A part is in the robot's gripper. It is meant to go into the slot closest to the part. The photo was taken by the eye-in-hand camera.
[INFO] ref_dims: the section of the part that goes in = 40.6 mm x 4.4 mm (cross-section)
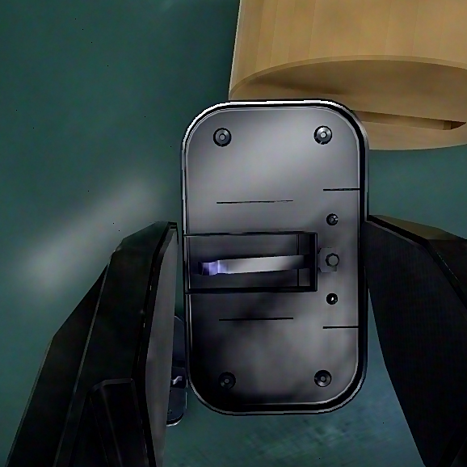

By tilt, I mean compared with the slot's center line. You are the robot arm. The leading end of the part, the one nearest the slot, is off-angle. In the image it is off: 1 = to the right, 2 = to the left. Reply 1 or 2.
2
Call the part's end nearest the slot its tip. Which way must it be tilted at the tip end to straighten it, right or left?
right
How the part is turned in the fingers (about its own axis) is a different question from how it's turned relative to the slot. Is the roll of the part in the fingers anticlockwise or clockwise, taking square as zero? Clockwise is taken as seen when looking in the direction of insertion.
clockwise
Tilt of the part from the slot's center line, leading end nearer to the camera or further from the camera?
nearer
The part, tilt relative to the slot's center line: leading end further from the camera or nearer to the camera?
nearer
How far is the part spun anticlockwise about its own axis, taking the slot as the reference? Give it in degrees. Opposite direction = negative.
-3
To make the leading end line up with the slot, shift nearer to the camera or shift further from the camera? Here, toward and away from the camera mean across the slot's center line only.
further
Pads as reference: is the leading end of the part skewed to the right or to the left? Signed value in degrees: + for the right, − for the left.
0
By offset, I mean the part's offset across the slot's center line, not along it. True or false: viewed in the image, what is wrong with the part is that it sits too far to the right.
False
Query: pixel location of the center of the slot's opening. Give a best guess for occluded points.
(367, 116)
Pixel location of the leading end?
(272, 101)
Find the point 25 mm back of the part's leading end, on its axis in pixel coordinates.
(273, 217)
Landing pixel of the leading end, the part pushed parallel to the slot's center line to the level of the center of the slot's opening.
(274, 84)
